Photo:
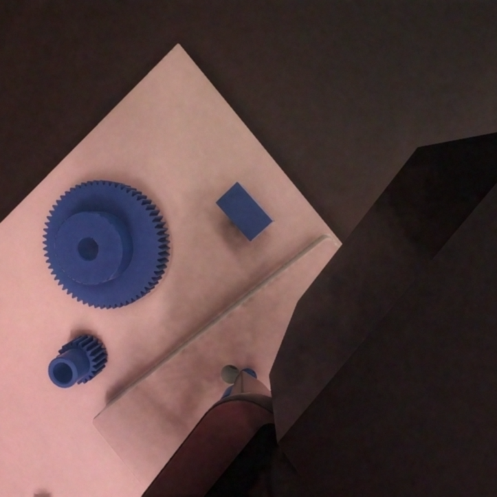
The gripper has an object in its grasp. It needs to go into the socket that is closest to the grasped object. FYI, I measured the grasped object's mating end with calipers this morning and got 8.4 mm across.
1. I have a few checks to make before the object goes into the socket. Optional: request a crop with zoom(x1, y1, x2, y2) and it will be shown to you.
zoom(200, 310, 310, 420)
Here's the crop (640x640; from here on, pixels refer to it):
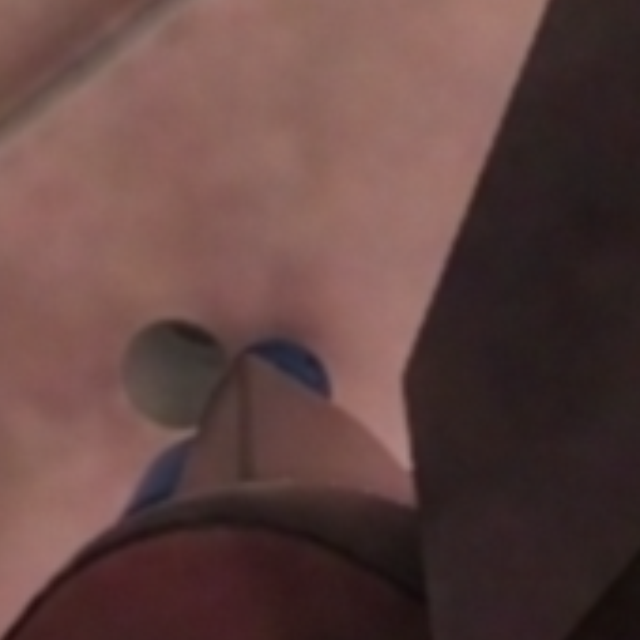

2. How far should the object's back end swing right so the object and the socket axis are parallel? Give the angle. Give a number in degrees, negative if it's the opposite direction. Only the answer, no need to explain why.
3

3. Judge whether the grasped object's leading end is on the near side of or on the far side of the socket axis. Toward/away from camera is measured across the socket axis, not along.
Near side

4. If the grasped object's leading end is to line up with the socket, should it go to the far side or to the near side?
Far side
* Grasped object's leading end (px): (278,388)
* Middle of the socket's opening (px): (175,375)
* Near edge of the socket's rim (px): (192,325)
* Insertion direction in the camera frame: [0.14, -0.11, 0.98]
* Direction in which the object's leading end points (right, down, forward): [0.17, -0.06, 0.98]
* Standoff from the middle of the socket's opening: 1.7 mm
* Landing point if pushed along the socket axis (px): (281,378)
